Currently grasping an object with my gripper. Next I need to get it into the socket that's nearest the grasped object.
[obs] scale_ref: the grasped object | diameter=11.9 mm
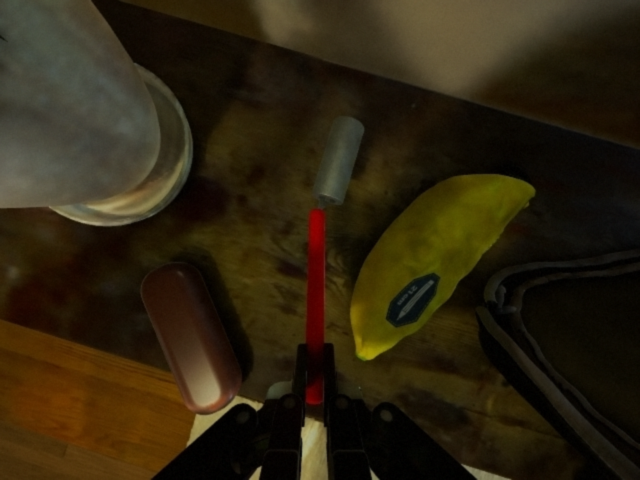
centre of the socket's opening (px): (327, 199)
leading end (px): (317, 211)
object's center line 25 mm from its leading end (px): (316, 241)
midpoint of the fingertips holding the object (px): (314, 356)
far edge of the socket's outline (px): (326, 201)
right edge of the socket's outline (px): (335, 202)
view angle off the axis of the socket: 77 deg
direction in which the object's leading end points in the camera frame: [0.01, -0.94, 0.33]
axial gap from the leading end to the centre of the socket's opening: 10 mm
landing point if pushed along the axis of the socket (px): (320, 198)

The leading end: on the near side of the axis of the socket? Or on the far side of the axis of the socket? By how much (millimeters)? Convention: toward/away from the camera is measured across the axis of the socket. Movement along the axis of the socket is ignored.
Can't tell exactly from this view: probably between 6 mm to the near side and 9 mm to the far side. I'd look again from closer, or from another side.

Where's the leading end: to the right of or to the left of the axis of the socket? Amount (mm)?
5 mm left

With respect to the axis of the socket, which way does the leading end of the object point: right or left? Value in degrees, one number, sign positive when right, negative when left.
-14

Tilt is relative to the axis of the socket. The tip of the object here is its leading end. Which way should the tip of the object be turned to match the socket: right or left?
Right

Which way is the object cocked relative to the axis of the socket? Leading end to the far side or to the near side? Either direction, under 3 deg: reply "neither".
far side

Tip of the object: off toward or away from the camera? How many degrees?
Away, 18°
